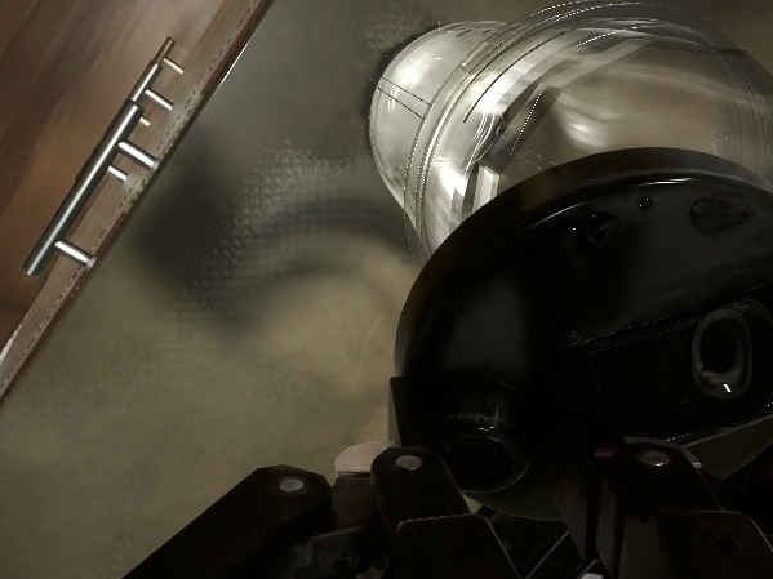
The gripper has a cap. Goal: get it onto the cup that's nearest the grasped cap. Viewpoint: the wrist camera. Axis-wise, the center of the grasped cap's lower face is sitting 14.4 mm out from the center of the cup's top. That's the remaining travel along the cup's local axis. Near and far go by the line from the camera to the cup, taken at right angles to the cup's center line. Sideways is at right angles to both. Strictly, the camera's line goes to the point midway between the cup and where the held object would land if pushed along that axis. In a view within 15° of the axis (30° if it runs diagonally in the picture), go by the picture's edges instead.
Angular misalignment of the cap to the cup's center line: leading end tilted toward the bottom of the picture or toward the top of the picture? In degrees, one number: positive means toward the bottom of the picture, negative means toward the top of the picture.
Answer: -13
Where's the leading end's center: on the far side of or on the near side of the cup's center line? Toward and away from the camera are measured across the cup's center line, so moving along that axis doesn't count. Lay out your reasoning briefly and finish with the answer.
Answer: Leading end at [602, 342], cup at [654, 232]
Gap along the axis ≈ 14.4 mm
Pushed straight on, it lands at [575, 318]
Its miss has a component of 7.4 px to the near side
Scale that way ≈ 3.44 px/mm
Offset = 7.4 / 3.44 = 2.2 mm
Answer: near side
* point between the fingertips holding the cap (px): [479, 416]
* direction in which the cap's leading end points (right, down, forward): [-0.07, -0.57, 0.82]
